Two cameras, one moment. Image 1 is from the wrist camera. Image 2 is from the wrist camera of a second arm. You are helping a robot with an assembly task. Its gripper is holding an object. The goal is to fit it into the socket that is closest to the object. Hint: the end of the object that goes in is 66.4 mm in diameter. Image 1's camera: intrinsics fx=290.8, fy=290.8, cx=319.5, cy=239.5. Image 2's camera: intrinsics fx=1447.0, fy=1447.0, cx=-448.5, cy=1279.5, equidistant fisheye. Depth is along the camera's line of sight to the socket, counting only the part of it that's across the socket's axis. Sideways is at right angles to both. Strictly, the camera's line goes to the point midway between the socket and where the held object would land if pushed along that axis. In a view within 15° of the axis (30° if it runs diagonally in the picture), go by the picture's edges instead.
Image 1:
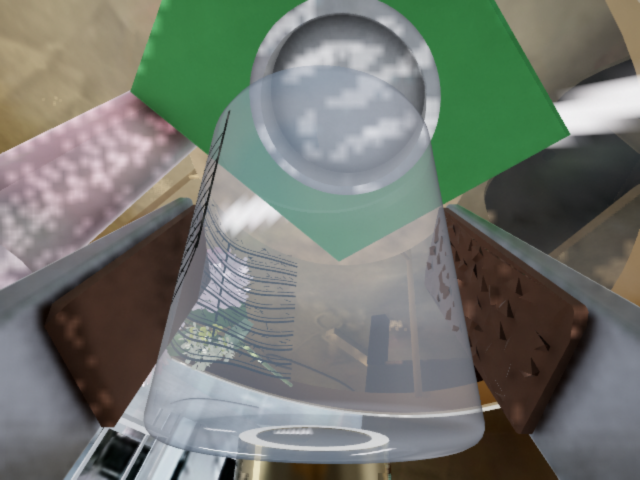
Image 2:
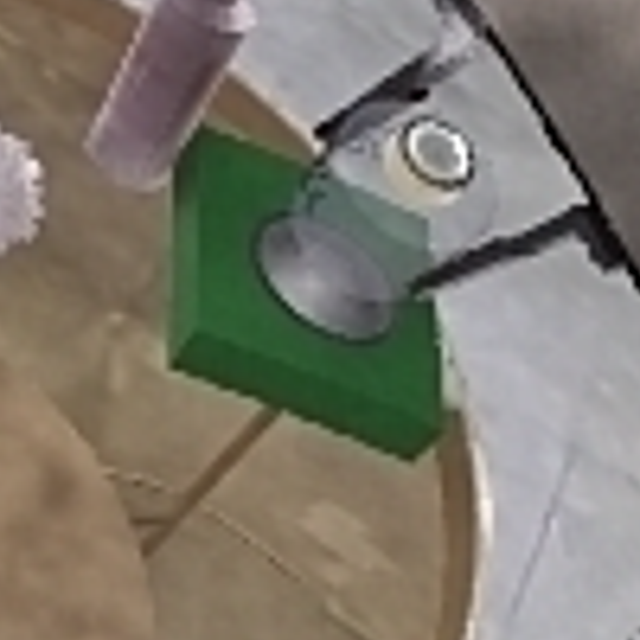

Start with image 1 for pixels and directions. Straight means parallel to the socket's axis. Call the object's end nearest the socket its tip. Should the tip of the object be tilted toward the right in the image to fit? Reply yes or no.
yes
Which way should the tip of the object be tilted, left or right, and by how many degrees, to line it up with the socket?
Right, 17 degrees
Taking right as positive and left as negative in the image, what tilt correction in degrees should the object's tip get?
17°
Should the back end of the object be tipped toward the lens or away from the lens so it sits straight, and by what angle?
Toward the lens, 15°
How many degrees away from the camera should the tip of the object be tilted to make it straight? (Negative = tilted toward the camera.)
15°
